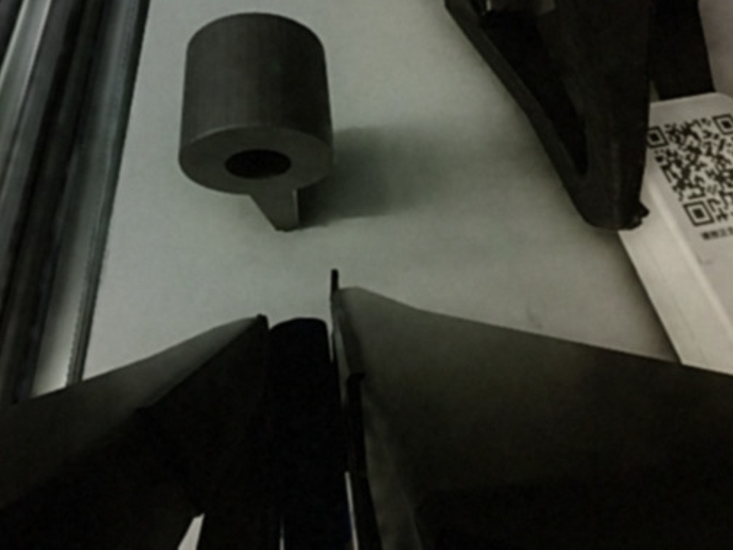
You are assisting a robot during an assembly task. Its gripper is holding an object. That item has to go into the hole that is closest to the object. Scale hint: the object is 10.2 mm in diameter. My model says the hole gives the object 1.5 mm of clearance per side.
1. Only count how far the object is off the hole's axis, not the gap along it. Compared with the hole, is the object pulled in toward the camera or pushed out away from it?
Pushed out

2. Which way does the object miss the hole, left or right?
right

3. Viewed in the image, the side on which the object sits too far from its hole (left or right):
Right

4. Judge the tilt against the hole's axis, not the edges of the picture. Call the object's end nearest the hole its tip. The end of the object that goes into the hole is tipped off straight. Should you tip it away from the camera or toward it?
toward

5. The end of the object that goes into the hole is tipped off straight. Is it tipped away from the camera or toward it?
away

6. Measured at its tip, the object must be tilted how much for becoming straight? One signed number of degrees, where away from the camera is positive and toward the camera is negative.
-6.4°

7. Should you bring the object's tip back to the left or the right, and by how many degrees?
The right, 2.5°

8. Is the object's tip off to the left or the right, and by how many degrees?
The left, 2.5°
